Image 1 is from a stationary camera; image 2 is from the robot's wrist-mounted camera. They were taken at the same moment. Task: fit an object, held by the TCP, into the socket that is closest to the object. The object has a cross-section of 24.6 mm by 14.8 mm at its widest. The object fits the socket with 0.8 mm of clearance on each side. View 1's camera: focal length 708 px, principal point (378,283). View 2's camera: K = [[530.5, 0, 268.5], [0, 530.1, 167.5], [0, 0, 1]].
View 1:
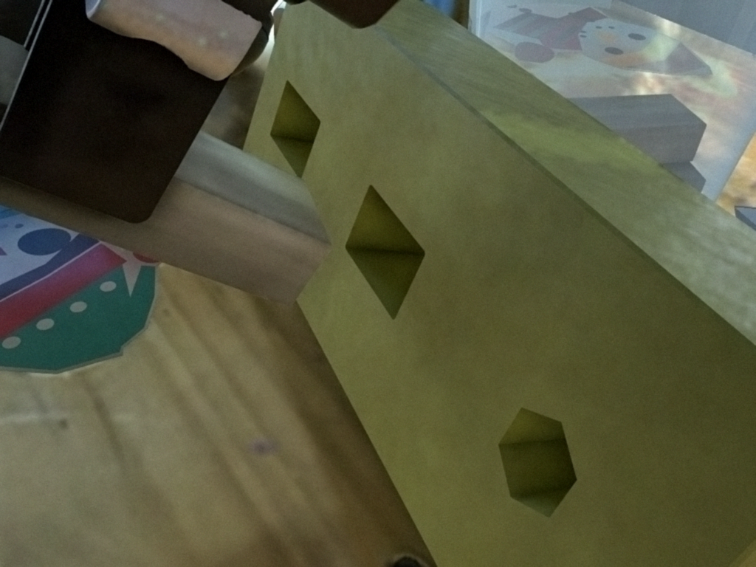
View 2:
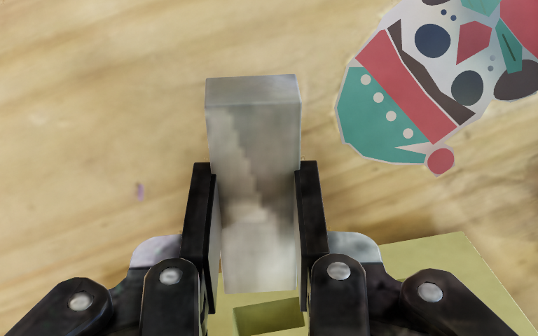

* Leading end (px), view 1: (298,241)
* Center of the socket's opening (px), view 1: (381,249)
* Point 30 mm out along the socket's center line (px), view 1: (242,236)
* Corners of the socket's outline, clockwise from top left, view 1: (370,183), (426,252), (393,321), (344,247)
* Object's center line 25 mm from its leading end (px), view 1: (175,189)
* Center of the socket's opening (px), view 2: (267,316)
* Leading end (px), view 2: (259,275)
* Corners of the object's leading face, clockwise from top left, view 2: (224,261), (292,257), (296,290), (224,295)
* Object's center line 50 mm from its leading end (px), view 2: (255,164)
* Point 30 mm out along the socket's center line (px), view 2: (253,249)
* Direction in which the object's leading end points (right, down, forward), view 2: [0.01, 0.78, 0.63]
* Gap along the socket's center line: 18.7 mm
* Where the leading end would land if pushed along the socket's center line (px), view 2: (268,316)
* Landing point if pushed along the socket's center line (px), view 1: (381,249)
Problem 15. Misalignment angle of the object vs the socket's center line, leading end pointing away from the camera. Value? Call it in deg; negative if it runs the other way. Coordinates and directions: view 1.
1
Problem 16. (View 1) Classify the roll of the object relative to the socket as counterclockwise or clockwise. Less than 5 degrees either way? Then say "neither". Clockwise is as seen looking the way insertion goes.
neither
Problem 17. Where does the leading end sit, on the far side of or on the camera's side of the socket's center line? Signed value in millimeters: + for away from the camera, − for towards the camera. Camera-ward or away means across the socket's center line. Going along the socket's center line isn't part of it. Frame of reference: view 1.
0.1
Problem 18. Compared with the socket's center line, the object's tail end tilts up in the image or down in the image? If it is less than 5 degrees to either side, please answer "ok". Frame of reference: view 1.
Up
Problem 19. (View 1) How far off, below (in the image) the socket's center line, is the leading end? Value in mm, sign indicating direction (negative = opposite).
-0.1
